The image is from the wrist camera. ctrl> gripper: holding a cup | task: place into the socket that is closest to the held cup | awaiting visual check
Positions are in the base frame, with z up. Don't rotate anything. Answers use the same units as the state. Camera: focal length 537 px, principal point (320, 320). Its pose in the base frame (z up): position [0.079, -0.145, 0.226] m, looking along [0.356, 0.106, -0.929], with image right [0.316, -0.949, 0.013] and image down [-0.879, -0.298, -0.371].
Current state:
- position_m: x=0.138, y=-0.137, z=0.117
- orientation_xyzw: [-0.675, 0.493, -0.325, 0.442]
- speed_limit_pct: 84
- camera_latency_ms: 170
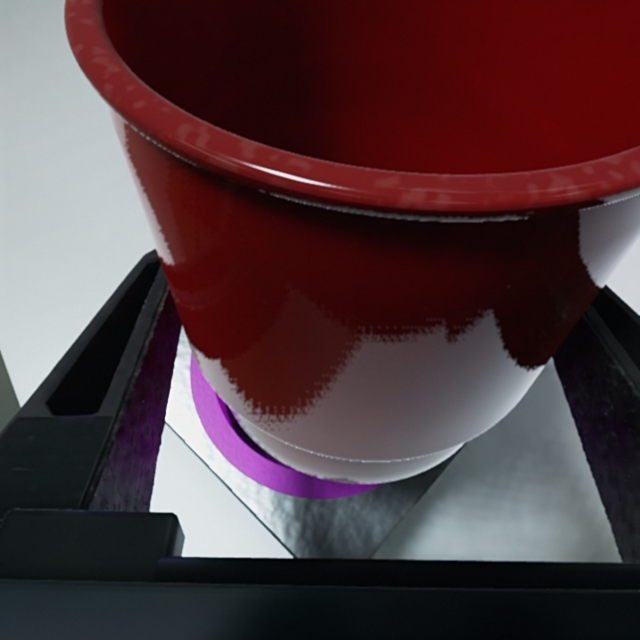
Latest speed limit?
84%
